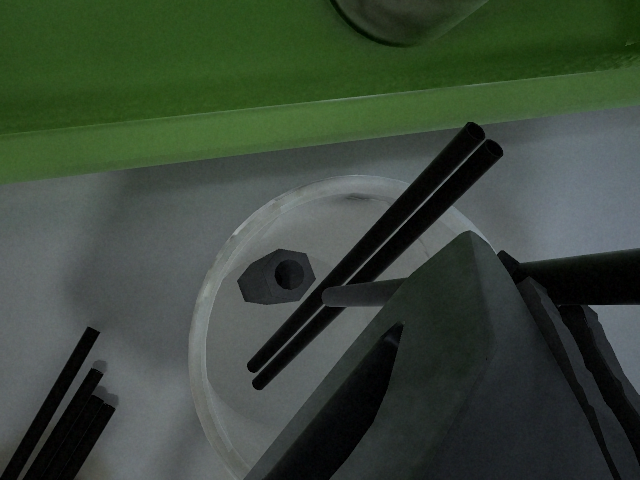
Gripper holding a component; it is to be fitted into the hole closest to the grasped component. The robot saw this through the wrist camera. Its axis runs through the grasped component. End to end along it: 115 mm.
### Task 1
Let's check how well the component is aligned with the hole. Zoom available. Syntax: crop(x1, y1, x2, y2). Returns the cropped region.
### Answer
crop(270, 230, 410, 370)
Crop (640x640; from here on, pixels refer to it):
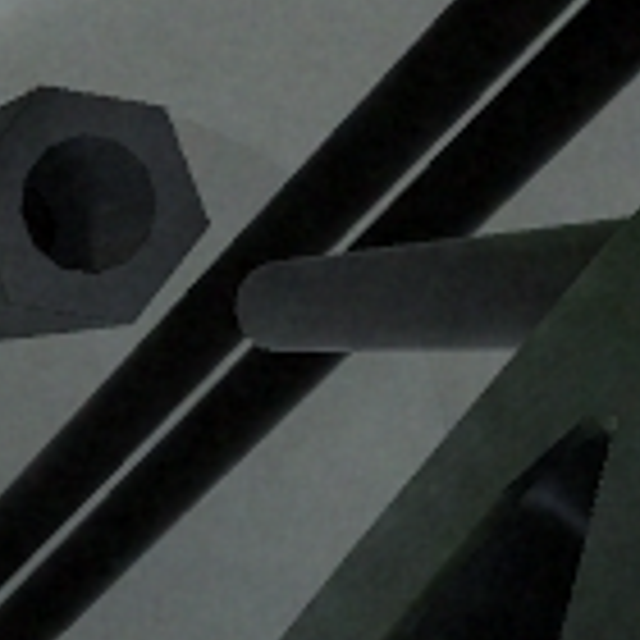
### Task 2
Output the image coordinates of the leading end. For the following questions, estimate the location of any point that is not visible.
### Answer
(278, 306)
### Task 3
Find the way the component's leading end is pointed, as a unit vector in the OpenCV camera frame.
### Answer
[-0.23, 0.10, 0.97]
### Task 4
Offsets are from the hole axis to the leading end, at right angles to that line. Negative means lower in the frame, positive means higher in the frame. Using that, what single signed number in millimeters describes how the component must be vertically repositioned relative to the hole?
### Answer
+6.2 mm
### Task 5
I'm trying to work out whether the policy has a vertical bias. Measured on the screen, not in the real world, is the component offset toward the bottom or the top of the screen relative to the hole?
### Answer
Bottom
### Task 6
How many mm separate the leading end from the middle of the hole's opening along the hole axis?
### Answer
Can't tell exactly from nearly end-on: probably 7 to 24 mm. A look from the side would help.
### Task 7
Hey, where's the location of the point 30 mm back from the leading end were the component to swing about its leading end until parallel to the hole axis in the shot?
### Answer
(490, 281)
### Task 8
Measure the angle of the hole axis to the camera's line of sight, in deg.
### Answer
13°
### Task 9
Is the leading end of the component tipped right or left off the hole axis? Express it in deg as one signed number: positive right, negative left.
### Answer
1
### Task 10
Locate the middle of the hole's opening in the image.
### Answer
(89, 204)
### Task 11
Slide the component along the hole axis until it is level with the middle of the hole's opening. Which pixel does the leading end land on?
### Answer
(174, 319)
